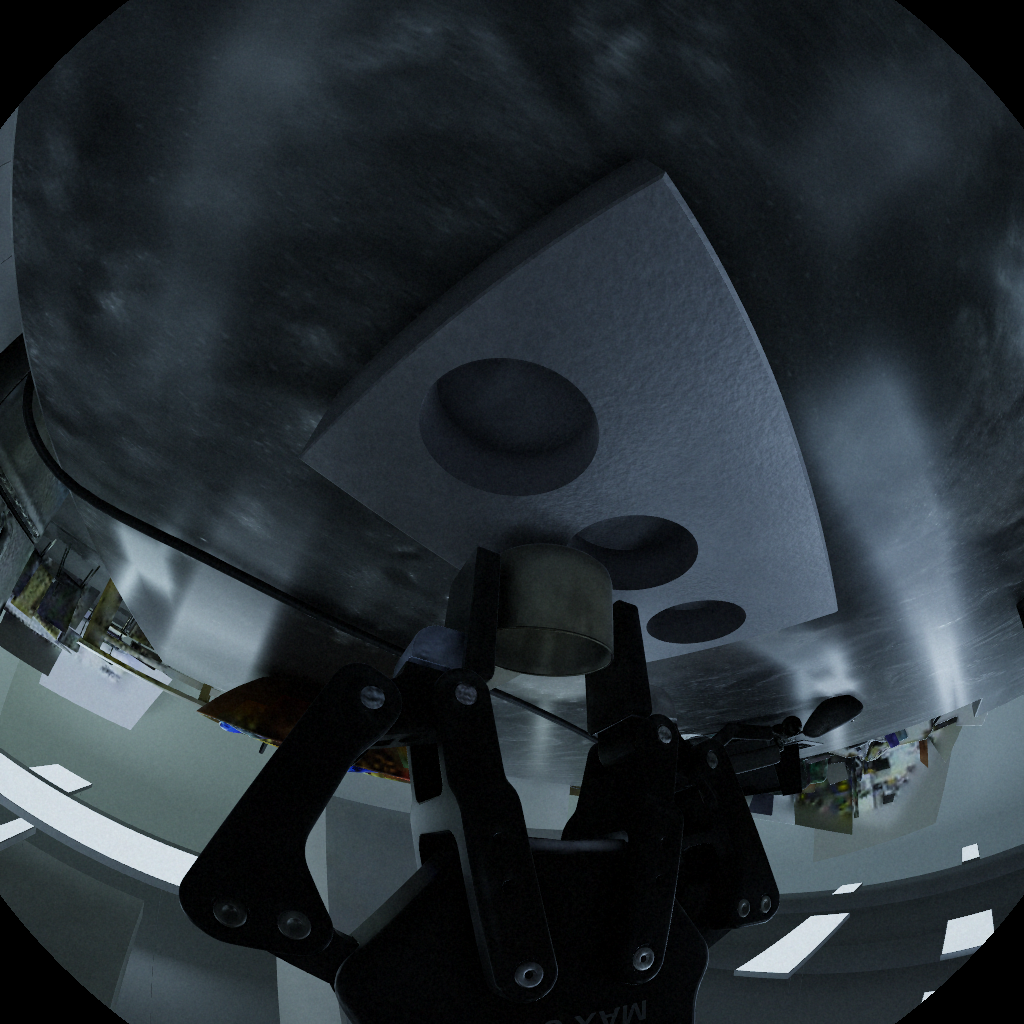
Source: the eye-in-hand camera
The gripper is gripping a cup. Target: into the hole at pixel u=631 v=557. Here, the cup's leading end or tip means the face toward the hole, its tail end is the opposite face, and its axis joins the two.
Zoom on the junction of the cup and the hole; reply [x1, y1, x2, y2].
[330, 380, 770, 820]
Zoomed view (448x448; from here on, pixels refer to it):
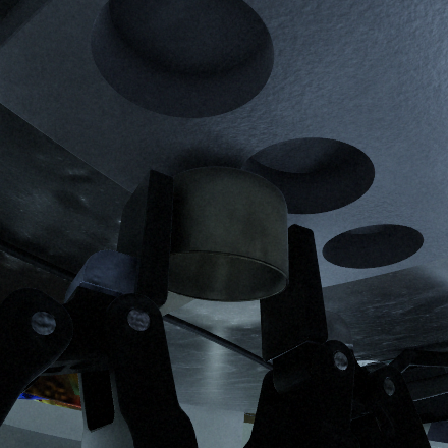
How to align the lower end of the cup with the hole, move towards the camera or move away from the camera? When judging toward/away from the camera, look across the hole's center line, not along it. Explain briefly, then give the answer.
Leading end at (222, 196), hole at (307, 180)
Gap along the axis ≈ 4.2 mm
Pushed straight in, it lands at (223, 184)
Its miss has a component of 5.0 px away from the camera
Scale that way ≈ 1.77 px/mm
Offset = 5.0 / 1.77 = 2.8 mm
=> Towards
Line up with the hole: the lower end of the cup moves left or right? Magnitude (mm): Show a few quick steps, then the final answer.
Leading end at (222, 196), hole at (307, 180)
Gap along the axis ≈ 4.2 mm
Pushed straight in, it lands at (223, 184)
Its miss has a component of 83.9 px left
Scale that way ≈ 3.24 px/mm
Offset = 83.9 / 3.24 = 25.9 mm
=> 25.9 mm right
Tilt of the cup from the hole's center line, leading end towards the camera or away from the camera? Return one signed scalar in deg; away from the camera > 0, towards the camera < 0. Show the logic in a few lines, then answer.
If it were straight, the cup would be seen about 59° from end-on
It's seen about 60° from end-on
Its tail end leans 60 - 59 = 1° away from the camera, so its leading end points towards the camera
=> -1
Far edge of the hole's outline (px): (301, 214)
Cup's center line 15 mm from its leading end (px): (218, 240)
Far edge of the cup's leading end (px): (225, 222)
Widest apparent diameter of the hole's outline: 136 px
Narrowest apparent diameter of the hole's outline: 76 px
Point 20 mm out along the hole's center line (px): (308, 240)
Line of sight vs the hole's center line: 57°
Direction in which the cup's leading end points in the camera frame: [0.12, -0.79, 0.60]
